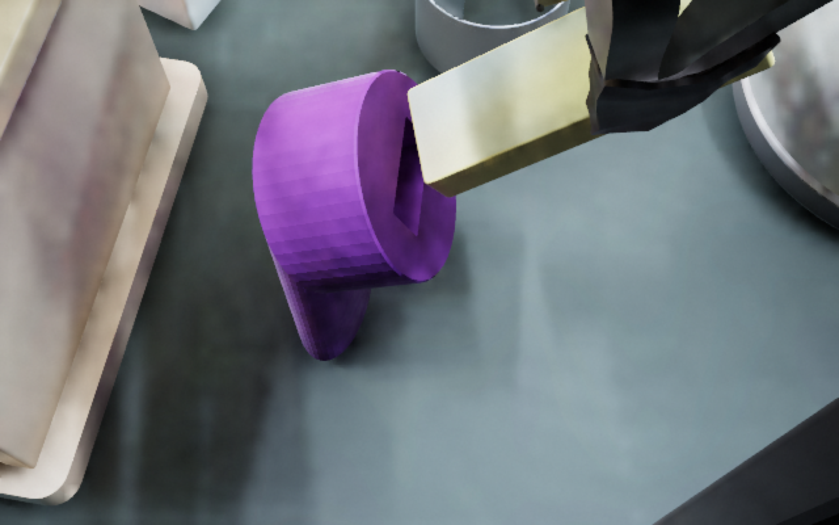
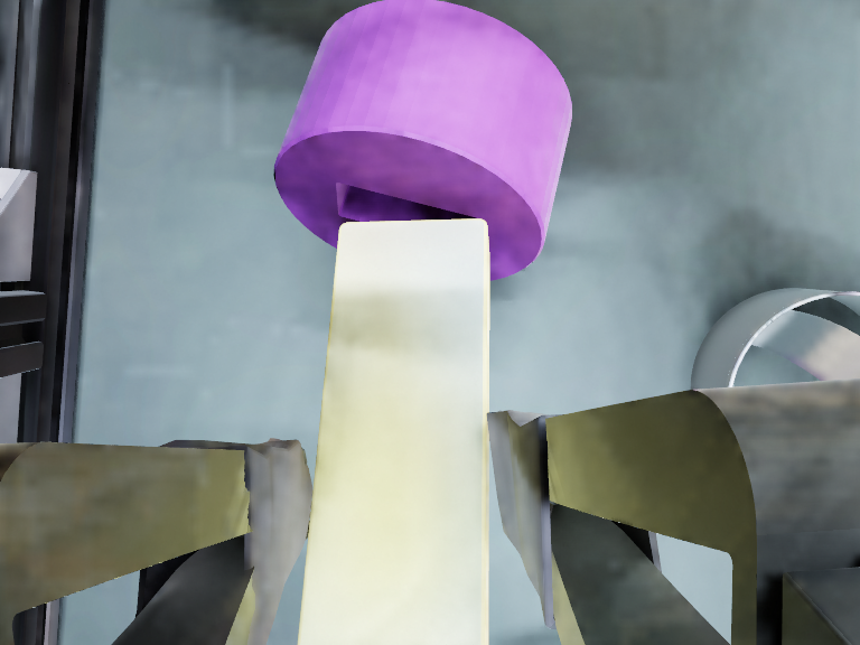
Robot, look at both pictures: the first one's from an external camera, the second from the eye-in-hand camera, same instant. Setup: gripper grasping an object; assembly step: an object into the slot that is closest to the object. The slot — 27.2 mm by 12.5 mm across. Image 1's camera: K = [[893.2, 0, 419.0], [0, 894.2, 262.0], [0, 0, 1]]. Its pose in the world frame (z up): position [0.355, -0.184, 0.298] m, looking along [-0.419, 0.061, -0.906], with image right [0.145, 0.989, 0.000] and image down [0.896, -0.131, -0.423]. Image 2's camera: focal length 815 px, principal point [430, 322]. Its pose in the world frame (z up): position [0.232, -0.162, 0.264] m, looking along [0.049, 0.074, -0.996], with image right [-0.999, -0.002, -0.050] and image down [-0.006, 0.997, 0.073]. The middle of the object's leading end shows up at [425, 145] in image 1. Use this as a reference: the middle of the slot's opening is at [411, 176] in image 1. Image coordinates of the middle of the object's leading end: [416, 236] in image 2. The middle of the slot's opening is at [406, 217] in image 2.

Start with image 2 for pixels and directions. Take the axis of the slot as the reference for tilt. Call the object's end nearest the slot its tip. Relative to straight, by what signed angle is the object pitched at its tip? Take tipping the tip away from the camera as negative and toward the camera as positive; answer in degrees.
-6°
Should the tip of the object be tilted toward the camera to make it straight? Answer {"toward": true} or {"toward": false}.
{"toward": true}
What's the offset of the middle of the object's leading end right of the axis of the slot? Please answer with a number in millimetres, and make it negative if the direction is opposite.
2.6
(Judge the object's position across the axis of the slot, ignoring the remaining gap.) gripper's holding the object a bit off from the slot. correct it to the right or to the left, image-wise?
to the left
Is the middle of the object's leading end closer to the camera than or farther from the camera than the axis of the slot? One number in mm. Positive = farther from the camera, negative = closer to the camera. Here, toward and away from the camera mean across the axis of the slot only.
-7.3
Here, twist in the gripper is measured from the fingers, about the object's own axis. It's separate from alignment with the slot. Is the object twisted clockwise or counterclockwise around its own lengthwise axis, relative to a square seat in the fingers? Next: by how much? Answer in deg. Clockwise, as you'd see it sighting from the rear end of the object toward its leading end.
Counterclockwise, 5°
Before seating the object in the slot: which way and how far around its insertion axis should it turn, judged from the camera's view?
clockwise 10°
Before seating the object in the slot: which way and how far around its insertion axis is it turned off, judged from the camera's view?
counterclockwise 10°
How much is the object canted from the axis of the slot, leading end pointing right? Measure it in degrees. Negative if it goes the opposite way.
-11
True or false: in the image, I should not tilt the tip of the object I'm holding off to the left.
True
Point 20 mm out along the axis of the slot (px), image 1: [487, 163]
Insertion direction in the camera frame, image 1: [-0.89, 0.11, 0.45]
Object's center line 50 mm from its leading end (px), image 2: [401, 520]
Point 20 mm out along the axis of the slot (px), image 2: [378, 312]
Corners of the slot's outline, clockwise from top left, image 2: [335, 181], [481, 219], [473, 250], [338, 215]
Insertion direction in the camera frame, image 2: [0.24, -0.89, 0.37]
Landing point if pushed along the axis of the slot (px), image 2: [426, 202]
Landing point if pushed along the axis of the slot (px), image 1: [399, 149]
